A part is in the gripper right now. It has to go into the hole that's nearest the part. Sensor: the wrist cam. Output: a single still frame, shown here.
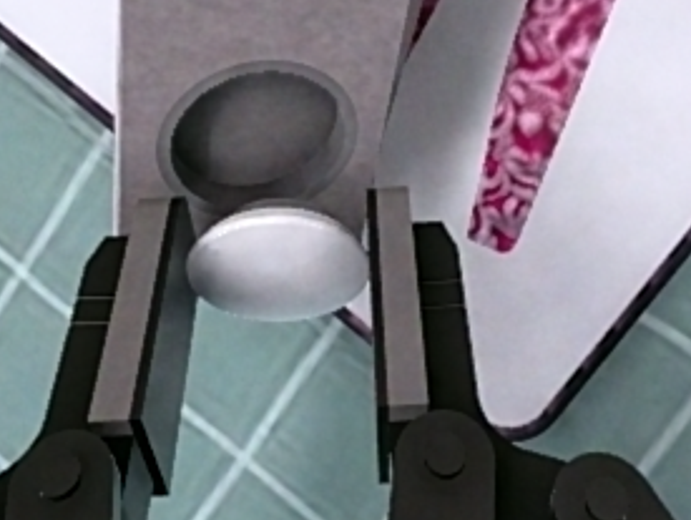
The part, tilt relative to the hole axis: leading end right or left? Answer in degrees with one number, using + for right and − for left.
13

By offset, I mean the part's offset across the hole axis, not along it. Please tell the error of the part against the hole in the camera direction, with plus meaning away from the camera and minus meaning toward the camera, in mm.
+8.6 mm

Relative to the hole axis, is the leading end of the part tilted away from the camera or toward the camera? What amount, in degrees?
toward, 8 degrees

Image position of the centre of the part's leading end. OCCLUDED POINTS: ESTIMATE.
[281, 233]

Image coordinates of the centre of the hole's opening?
[260, 143]

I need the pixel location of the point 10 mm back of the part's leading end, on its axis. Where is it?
[278, 287]

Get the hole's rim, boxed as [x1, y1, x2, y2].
[170, 71, 345, 209]

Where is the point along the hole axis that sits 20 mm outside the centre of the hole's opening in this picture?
[279, 226]

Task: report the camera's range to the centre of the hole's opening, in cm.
16.0 cm

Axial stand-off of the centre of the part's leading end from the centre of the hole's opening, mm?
13.2 mm

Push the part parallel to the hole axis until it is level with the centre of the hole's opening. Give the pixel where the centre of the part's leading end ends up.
[268, 179]
